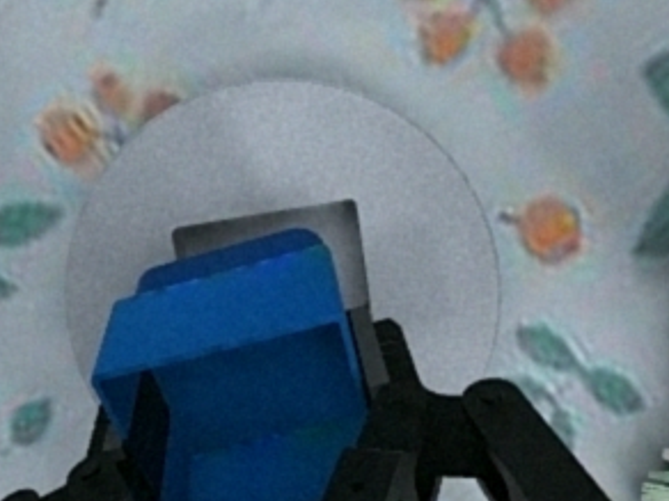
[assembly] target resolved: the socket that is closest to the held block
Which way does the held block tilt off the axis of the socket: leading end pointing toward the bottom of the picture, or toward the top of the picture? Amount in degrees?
22° up
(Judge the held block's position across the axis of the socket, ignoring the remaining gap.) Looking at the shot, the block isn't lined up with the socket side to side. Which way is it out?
Left
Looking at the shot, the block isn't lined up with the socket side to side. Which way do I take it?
Right
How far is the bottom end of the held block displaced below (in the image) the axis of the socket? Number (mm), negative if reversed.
4.8
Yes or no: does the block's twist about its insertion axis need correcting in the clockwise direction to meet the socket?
Yes
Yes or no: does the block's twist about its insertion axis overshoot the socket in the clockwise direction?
No
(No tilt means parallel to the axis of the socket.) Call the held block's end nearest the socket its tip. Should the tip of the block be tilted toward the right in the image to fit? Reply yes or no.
yes
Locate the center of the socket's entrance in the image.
(276, 306)
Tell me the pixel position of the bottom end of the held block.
(250, 327)
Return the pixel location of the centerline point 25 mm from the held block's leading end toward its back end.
(251, 375)
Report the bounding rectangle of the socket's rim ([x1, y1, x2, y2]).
[170, 197, 381, 406]
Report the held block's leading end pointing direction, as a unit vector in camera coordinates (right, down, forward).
[-0.02, -0.53, 0.85]
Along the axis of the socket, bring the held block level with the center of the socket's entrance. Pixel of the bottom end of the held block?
(254, 319)
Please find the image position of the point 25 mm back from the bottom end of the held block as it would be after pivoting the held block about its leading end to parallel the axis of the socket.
(241, 344)
